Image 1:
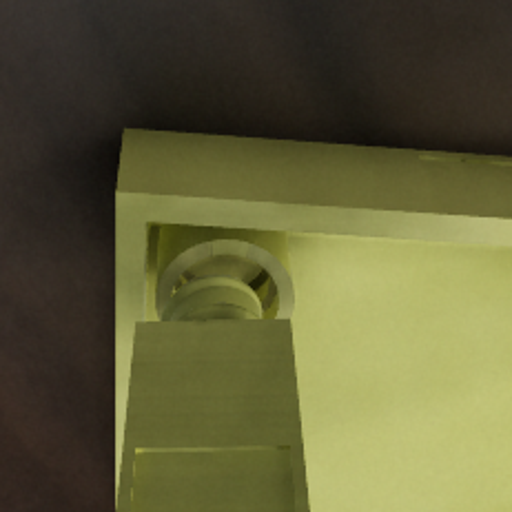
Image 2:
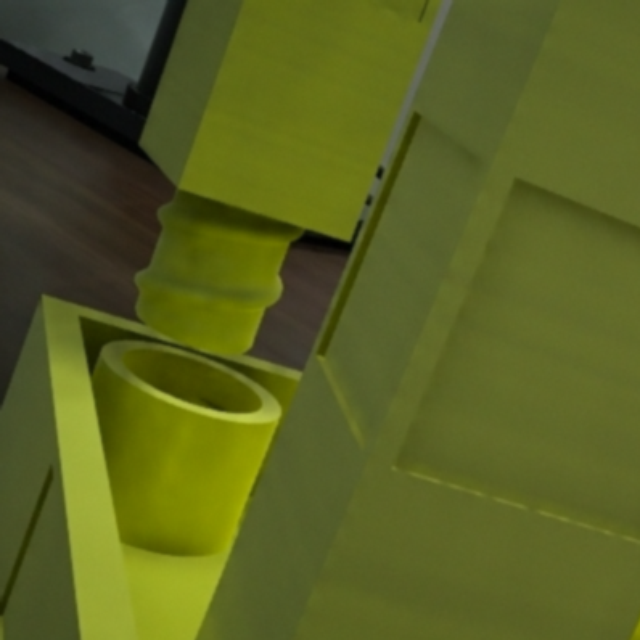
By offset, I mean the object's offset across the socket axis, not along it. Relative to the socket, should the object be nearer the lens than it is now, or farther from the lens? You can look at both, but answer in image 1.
Farther
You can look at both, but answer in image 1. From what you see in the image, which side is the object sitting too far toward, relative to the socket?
The left
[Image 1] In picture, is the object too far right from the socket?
No
